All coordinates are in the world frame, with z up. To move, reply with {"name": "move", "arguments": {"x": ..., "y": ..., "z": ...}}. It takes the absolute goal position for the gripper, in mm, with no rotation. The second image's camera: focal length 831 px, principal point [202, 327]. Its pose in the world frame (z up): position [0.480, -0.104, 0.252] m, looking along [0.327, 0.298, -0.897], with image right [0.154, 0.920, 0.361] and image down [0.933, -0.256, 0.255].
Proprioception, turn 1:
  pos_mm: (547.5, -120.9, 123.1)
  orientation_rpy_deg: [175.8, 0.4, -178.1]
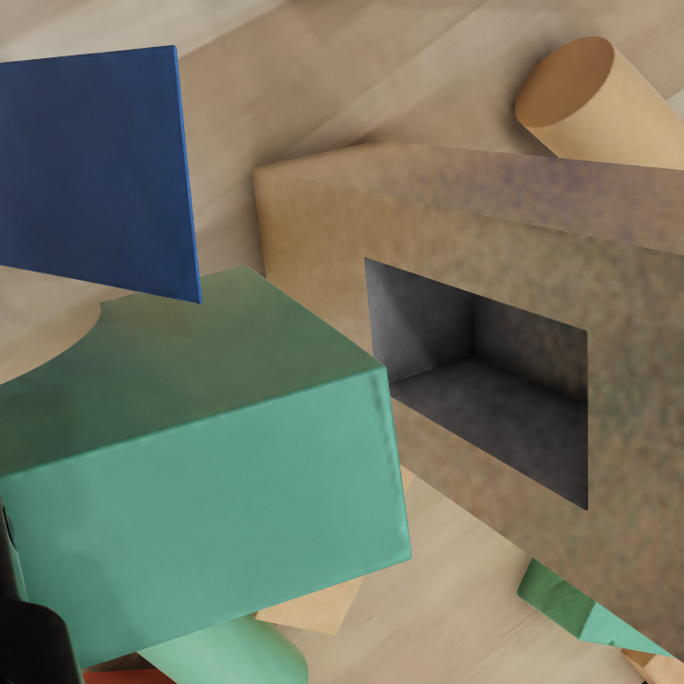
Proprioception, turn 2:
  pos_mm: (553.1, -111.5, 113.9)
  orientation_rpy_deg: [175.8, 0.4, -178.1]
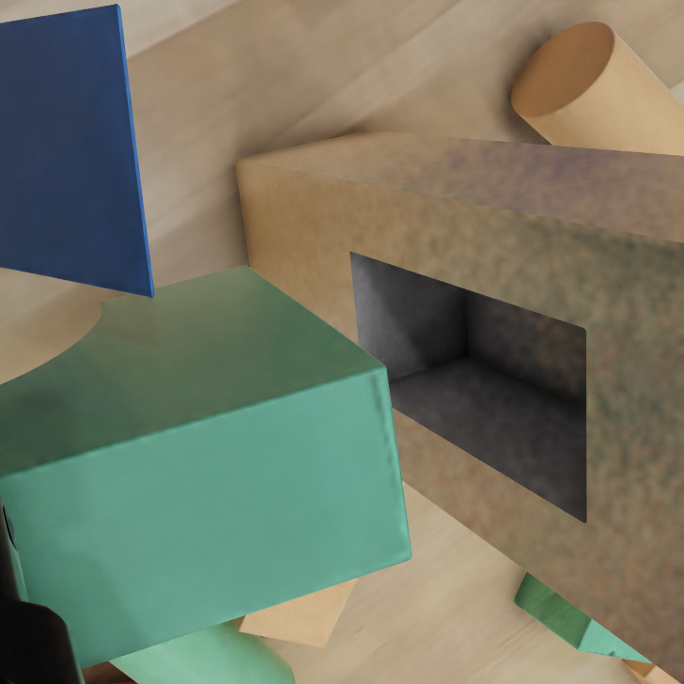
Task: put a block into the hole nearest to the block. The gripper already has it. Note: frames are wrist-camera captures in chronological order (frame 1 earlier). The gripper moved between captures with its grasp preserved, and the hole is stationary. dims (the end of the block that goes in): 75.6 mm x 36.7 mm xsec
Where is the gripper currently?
(553.1, -111.5, 113.9)
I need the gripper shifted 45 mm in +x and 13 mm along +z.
{"name": "move", "arguments": {"x": 598.1, "y": -111.5, "z": 126.9}}
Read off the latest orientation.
[175.8, 0.4, -178.1]
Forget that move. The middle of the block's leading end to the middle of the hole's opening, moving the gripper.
{"name": "move", "arguments": {"x": 559.2, "y": -77.8, "z": 112.0}}
